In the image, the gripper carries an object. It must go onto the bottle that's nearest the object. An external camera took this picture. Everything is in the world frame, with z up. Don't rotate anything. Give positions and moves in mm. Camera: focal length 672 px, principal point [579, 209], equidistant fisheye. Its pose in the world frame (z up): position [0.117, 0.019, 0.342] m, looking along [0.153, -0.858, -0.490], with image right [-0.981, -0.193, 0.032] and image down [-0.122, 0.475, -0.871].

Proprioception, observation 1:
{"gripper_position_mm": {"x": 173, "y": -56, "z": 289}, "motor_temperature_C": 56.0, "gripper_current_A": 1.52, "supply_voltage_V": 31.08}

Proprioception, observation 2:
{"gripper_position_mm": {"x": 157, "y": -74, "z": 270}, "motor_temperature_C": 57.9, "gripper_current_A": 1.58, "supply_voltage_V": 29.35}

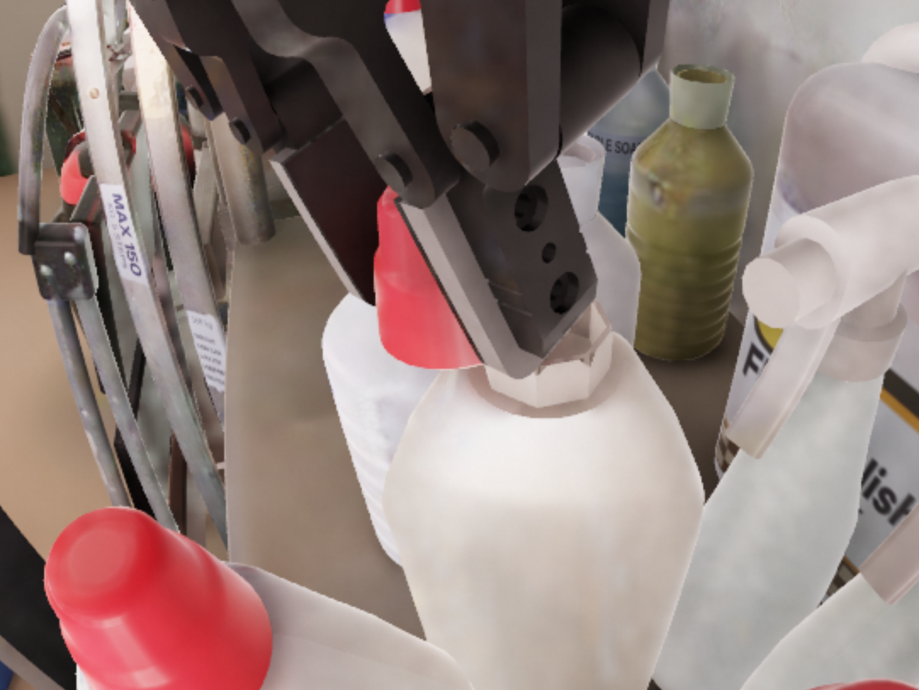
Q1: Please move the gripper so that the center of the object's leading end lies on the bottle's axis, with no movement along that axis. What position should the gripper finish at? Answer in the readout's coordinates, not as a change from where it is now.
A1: {"x": 145, "y": -88, "z": 270}
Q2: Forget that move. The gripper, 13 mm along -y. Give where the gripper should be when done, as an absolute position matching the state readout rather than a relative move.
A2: {"x": 157, "y": -87, "z": 270}
